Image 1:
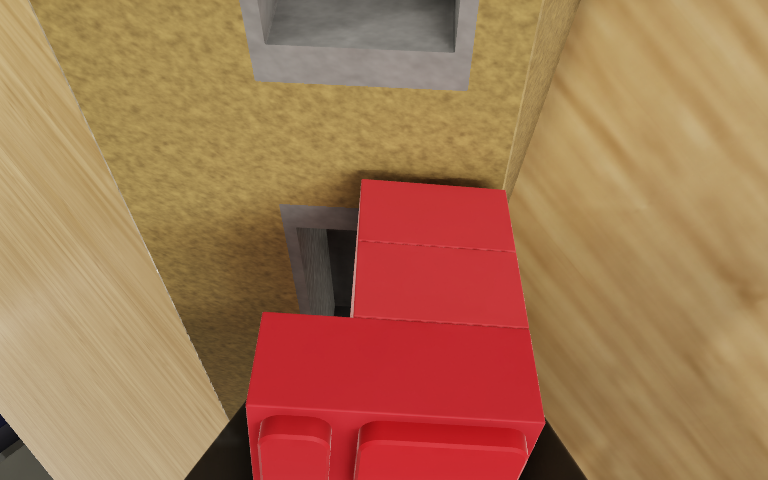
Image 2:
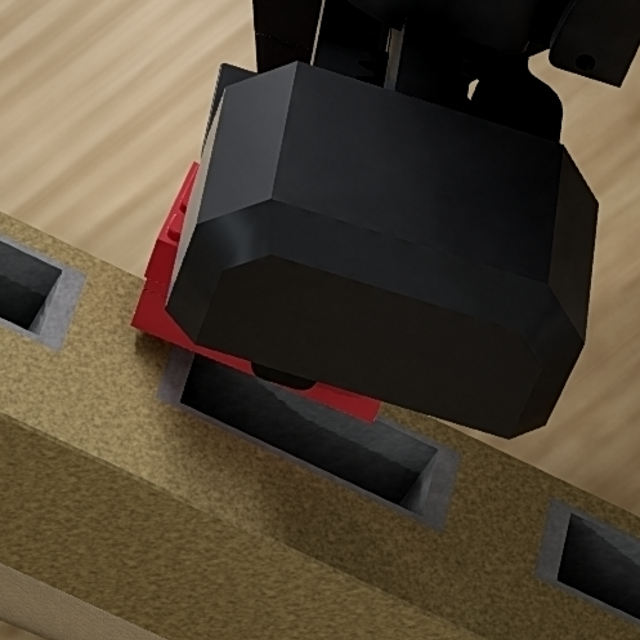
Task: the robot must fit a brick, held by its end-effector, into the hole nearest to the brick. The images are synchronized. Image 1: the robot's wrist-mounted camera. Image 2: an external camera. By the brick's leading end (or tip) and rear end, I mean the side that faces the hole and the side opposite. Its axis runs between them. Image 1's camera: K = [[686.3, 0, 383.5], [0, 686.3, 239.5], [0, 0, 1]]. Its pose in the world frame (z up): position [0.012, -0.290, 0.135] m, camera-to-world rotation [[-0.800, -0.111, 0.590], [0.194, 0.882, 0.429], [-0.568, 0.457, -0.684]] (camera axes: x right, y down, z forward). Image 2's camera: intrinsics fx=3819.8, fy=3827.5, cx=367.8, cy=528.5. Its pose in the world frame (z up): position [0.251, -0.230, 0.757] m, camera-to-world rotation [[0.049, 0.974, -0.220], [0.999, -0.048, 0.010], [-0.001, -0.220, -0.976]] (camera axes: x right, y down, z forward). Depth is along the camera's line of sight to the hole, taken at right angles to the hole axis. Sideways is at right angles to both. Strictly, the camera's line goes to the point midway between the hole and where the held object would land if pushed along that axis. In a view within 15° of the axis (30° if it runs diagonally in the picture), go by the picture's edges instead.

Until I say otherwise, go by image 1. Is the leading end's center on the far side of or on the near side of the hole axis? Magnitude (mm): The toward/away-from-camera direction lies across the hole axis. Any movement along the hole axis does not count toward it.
Near side, 15 mm
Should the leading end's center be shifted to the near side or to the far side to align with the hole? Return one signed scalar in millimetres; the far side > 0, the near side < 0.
15
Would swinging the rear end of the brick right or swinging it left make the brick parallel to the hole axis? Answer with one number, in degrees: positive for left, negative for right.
3
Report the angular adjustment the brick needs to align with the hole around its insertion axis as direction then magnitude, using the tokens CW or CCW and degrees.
CCW 5
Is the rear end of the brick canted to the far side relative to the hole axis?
No
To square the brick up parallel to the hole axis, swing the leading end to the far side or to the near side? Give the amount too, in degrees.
Near side, 9°
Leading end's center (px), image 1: (409, 321)
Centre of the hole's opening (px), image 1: (369, 327)
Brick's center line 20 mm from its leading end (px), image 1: (411, 460)
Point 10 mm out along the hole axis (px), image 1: (363, 387)
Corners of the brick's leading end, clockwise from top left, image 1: (361, 178), (505, 189), (442, 418), (342, 412)
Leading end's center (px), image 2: (262, 348)
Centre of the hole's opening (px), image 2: (311, 426)
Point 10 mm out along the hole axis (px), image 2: (333, 393)
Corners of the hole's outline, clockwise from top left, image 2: (200, 336), (438, 449), (421, 516), (179, 402)
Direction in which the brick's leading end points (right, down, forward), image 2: [-0.29, 0.67, 0.69]
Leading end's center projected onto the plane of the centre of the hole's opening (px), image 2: (248, 370)
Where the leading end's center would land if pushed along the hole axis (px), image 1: (411, 279)
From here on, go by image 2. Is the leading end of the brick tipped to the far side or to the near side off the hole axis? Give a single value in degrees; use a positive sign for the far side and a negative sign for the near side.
-1
